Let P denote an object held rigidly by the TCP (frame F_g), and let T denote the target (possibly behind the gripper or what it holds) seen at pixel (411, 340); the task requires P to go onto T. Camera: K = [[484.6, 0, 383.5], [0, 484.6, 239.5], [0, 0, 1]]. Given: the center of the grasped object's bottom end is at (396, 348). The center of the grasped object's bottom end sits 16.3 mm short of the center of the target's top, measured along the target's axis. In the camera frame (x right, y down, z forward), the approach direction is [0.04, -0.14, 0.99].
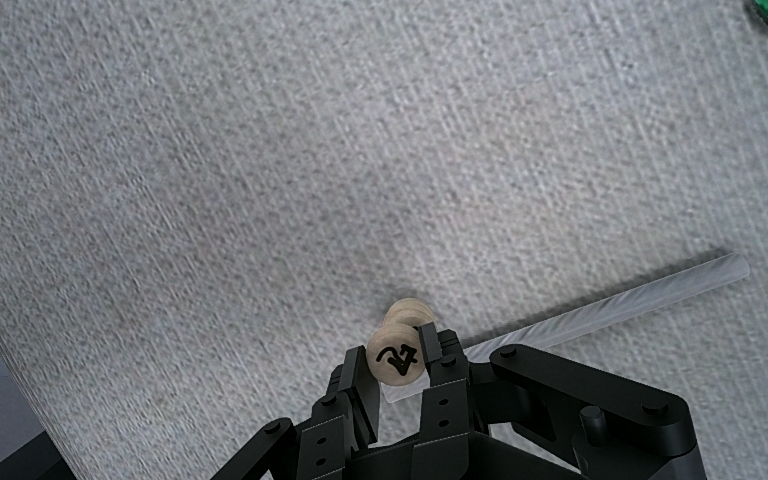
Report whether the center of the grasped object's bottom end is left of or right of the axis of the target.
left

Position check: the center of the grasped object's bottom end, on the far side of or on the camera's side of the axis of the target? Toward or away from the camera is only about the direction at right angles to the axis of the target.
camera's side

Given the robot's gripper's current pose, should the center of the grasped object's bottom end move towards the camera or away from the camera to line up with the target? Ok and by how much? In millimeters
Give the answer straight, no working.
away, 2.7 mm

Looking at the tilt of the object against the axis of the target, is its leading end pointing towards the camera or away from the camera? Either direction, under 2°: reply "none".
towards

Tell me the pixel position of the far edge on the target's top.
(411, 365)

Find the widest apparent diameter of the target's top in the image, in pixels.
52 px

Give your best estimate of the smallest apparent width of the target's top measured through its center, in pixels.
49 px

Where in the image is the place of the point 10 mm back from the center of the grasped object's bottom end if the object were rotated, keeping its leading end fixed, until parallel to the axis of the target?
(396, 357)

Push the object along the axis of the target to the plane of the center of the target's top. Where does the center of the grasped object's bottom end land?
(397, 335)
